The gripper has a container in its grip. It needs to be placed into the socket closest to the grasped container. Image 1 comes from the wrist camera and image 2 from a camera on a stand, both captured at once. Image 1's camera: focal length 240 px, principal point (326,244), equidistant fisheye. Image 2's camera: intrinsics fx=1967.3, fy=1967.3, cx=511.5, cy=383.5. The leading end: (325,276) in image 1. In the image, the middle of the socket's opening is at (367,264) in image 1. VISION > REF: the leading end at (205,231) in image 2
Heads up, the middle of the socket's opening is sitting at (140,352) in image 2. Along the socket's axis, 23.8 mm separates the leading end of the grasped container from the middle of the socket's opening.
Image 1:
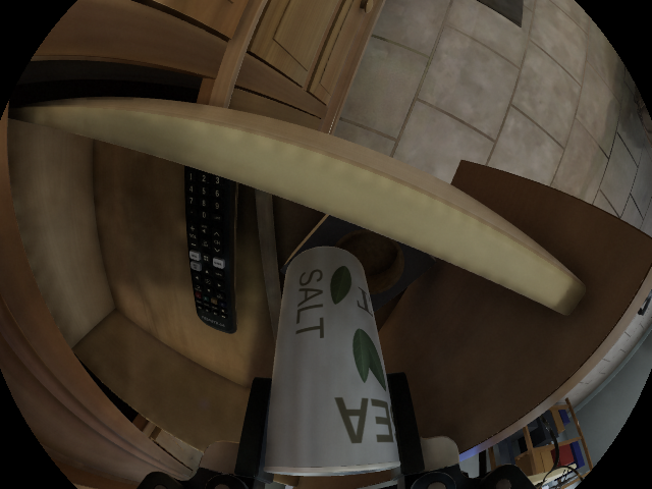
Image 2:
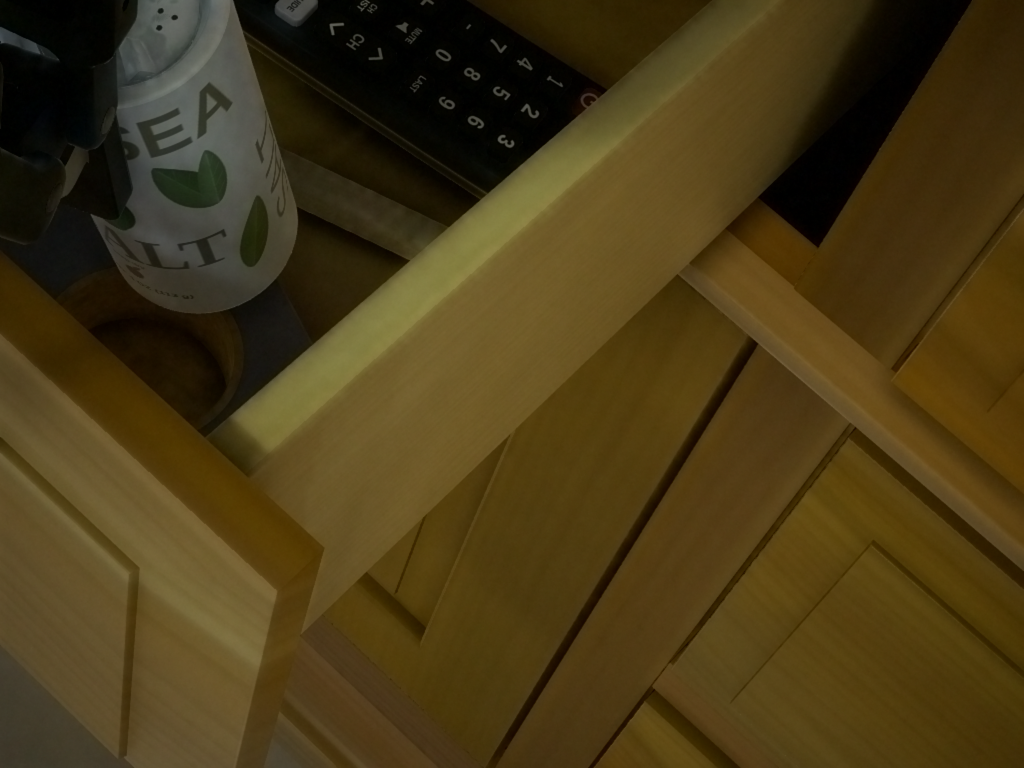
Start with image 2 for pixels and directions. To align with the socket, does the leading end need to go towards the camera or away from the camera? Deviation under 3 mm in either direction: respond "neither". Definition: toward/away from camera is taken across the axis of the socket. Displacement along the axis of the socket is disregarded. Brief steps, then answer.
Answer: Image 2: leading end at (205,231), socket at (140,352)
Image 1: leading end at (325,276), socket at (367,264)
Let g be the gap along the axis, d the offset away from image 2's camera, and s the offset to the right in image 2
s ≈ 11.5 mm
In image 2 it looks 27.1 mm out along the axis: 0.49 g + 0.87 d - 0.02 s = 27.1
In image 1 it looks -21.1 mm across the axis (right is positive): -0.93 d - 0.37 s = -21.1
Solving: g = 23.6 mm, d = 18.1 mm
Final answer: Towards

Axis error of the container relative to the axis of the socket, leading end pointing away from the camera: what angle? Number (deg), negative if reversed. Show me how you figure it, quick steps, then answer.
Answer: Leading end at (205,231)
50 mm back along its center line: (159,118)
If it were straight, that would be at (222,92)
The difference has a component of 27.9 px towards the camera
At about 4.21 px/mm, that's 27.9 / 4.21 = 6.6 mm
Its tail end leans asin(6.6 / 50) = 8° that way, so its leading end points away from the camera
Final answer: 8

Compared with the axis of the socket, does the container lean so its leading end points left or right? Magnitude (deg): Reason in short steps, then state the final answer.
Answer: Leading end at (205,231)
50 mm back along its center line: (159,118)
If it were straight, that would be at (222,92)
The difference has a component of 59.5 px left
At about 5.26 px/mm, that's 59.5 / 5.26 = 11.3 mm
Its tail end leans asin(11.3 / 50) = 13° that way, so its leading end points right
Final answer: Right, 13°

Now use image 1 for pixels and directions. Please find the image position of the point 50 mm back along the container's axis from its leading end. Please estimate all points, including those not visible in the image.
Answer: (328,363)

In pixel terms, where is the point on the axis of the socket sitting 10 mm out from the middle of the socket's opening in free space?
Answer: (366,272)

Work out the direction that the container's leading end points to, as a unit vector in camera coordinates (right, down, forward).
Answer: [-0.03, -0.55, 0.83]

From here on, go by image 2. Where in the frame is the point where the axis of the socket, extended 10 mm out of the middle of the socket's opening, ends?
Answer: (142,329)

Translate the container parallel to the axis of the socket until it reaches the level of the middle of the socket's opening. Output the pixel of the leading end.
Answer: (199,287)

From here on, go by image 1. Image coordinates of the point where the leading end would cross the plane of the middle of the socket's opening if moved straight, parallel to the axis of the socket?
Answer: (332,256)

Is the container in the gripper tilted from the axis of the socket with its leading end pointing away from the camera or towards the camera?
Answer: Towards

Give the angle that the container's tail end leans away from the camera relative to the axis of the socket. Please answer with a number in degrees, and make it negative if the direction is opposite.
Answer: 8
